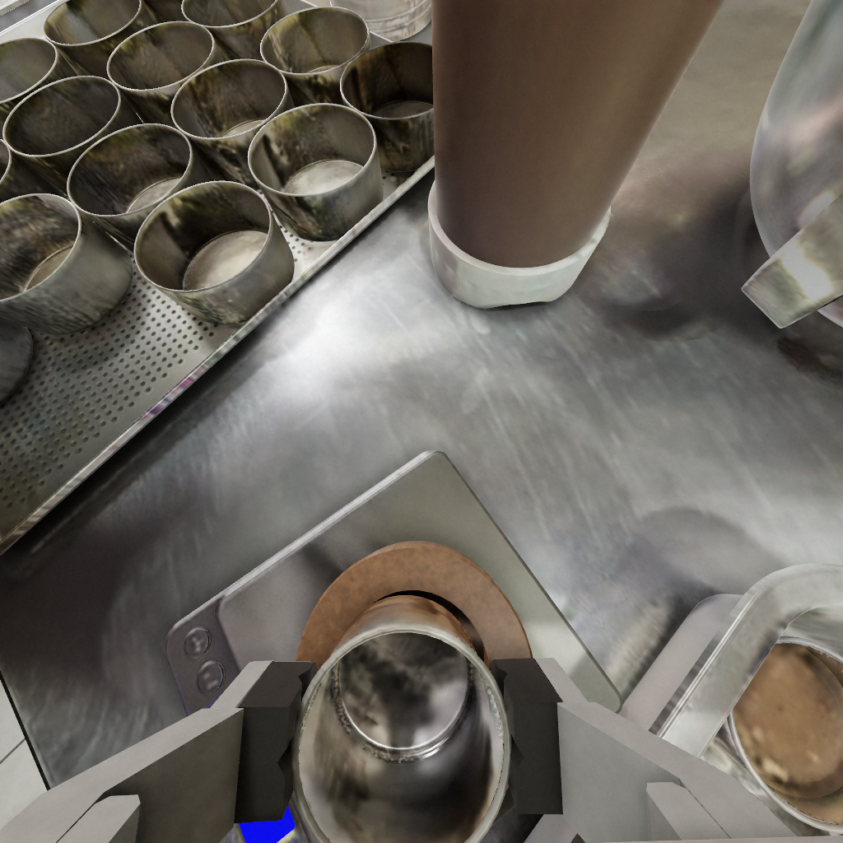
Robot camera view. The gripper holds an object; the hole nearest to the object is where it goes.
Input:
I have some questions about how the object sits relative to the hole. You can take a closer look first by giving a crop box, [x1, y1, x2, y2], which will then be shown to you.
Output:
[180, 443, 580, 843]
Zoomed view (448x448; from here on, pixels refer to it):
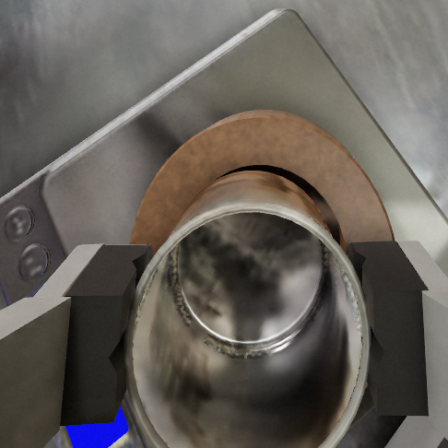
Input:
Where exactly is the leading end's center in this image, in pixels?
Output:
(250, 256)
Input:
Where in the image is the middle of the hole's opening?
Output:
(260, 261)
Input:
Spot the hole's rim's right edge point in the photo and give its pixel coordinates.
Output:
(347, 287)
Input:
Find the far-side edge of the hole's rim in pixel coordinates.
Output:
(239, 369)
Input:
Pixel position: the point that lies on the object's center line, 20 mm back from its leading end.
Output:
(249, 322)
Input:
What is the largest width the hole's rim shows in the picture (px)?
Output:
208 px
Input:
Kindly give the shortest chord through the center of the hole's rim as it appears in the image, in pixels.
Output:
173 px
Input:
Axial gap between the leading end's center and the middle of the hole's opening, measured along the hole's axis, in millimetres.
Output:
3.4 mm
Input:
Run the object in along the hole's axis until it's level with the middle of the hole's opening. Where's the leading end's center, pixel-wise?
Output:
(252, 249)
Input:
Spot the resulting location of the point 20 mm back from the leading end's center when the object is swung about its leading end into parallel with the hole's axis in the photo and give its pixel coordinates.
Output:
(238, 308)
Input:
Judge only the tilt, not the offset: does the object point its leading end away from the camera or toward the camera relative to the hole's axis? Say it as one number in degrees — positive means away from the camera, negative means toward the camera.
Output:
-4.8
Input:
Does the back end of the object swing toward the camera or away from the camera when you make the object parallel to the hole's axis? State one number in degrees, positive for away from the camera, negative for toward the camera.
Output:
-4.8
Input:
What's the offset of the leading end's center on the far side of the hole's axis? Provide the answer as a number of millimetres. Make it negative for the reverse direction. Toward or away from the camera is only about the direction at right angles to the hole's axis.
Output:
-2.0
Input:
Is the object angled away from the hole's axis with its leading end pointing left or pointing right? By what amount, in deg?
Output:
left, 6.7°
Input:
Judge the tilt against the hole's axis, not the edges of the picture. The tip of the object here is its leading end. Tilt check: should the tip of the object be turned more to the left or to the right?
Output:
right
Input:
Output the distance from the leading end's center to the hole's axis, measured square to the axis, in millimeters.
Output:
3.2 mm
